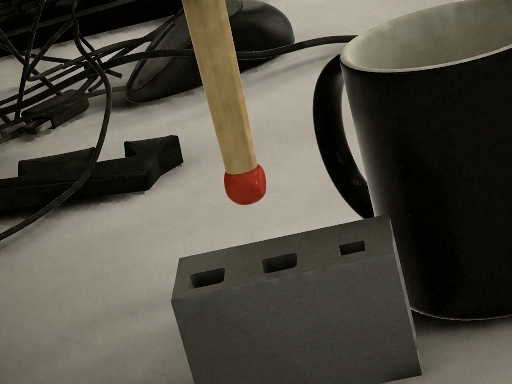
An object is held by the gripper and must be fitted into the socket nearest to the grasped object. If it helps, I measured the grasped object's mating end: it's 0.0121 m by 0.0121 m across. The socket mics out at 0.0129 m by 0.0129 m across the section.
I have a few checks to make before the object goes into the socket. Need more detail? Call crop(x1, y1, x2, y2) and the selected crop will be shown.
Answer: crop(60, 74, 370, 384)
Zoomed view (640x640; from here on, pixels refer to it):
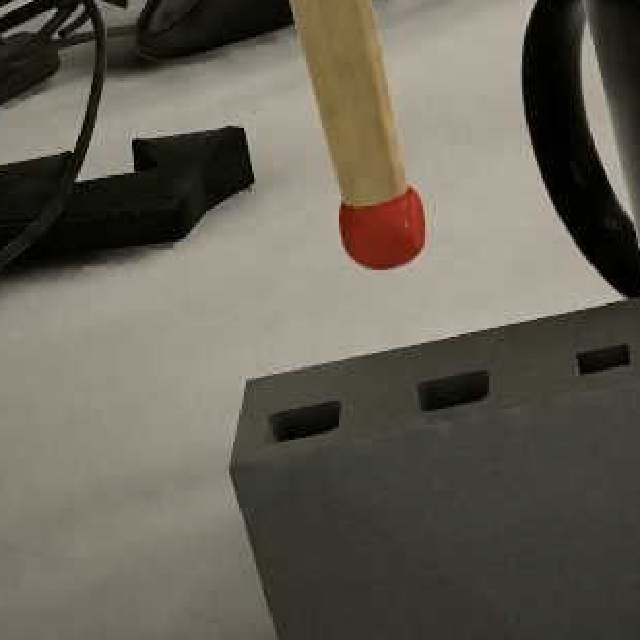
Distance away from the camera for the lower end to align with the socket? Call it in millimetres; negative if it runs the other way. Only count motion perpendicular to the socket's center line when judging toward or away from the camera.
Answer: 6.4
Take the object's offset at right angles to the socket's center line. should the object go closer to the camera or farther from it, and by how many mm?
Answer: farther from the camera, 6.4 mm
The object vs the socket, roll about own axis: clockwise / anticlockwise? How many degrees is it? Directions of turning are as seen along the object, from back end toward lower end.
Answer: Clockwise, 11°
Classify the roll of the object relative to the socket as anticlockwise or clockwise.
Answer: Clockwise
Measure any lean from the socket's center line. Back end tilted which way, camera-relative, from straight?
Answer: Toward the camera.
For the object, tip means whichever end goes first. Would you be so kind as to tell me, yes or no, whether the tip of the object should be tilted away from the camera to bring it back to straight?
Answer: No
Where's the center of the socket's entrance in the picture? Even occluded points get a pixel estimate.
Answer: [451, 390]
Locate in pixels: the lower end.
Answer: [390, 260]
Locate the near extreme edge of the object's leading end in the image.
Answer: [394, 274]
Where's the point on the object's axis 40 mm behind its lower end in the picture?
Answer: [338, 33]
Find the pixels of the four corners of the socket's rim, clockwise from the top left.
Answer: [415, 383], [489, 367], [488, 398], [413, 414]
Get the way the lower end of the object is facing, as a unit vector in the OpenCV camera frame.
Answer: [0.20, 0.90, 0.39]
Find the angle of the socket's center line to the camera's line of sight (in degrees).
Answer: 67°
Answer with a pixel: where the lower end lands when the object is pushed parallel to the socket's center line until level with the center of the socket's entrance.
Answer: [430, 411]
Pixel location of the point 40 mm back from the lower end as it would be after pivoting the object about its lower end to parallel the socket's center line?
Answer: [331, 31]
